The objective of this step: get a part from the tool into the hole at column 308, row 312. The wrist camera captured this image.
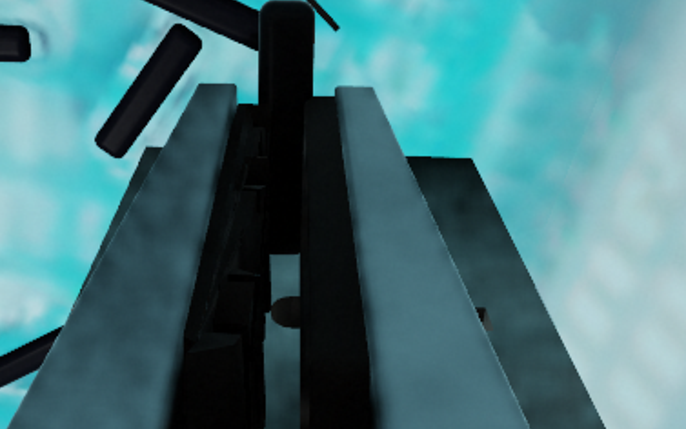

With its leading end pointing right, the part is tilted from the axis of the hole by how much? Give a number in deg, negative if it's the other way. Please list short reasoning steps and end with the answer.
Leading end at (282, 252)
20 mm back along its center line: (286, 67)
If it were straight, that would be at (289, 67)
The difference has a component of 3.0 px left
At about 10.43 px/mm, that's 3.0 / 10.43 = 0.3 mm
Its back end leans asin(0.3 / 20) = 1° that way, so its leading end points right
Answer: 1
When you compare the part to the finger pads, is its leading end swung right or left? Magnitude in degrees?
0 deg
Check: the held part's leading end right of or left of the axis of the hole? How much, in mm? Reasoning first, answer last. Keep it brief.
Leading end at (282, 252), hole at (308, 312)
Gap along the axis ≈ 11.9 mm
Pushed straight in, it lands at (278, 343)
Its miss has a component of 27.9 px left
Scale that way ≈ 8.43 px/mm
Offset = 27.9 / 8.43 = 3.3 mm
Answer: Left, 3.3 mm
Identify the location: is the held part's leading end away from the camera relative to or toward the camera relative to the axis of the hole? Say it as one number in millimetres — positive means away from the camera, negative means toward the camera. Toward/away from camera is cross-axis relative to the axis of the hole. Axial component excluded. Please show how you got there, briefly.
Leading end at (282, 252), hole at (308, 312)
Gap along the axis ≈ 11.9 mm
Pushed straight in, it lands at (278, 343)
Its miss has a component of 32.6 px toward the camera
Scale that way ≈ 4.53 px/mm
Offset = 32.6 / 4.53 = 7.2 mm
Answer: -7.2
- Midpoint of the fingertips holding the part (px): (283, 182)
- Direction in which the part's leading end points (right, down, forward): [-0.02, 0.86, 0.50]
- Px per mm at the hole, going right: 8.2
